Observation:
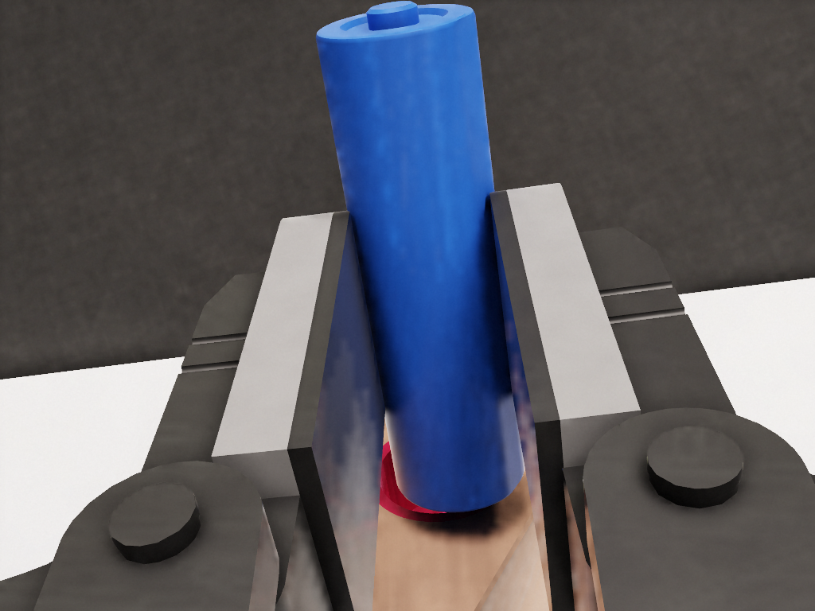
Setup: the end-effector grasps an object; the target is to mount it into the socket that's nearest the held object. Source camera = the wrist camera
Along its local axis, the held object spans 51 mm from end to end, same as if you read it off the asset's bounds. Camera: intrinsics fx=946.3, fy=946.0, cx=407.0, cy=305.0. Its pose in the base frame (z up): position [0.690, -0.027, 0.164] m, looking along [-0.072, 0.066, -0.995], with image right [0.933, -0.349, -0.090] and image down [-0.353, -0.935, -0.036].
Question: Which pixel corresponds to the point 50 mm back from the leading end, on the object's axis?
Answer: [393, 16]
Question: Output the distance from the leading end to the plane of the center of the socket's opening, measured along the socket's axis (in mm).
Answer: 4.0 mm
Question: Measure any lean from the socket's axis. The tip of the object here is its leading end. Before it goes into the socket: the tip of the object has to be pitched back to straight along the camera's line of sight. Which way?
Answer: Away from the lens
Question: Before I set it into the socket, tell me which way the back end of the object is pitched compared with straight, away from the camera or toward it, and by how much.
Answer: Away from the camera by 6°
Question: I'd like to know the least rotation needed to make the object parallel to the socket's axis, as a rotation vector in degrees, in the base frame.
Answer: [6, -1, 0]
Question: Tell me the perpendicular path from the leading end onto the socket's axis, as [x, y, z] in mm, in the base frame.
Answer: [-1.7, 4.0, -5.1]
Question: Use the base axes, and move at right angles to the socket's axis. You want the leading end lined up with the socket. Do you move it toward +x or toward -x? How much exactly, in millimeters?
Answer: -x, 1.7 mm
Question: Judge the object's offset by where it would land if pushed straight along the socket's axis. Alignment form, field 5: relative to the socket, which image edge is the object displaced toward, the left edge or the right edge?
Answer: Right edge
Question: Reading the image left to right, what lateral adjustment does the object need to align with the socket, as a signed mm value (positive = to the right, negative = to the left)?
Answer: -2.1 mm
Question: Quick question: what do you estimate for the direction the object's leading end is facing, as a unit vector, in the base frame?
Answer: [-0.21, -0.86, -0.47]
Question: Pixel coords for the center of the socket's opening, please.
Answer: [441, 468]
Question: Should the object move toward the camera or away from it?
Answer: away
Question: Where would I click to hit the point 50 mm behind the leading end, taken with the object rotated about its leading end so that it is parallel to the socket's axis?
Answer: [394, 29]
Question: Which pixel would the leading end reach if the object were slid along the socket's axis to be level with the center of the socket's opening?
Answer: [464, 503]
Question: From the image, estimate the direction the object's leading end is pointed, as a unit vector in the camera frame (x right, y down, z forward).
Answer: [0.14, 0.89, 0.43]
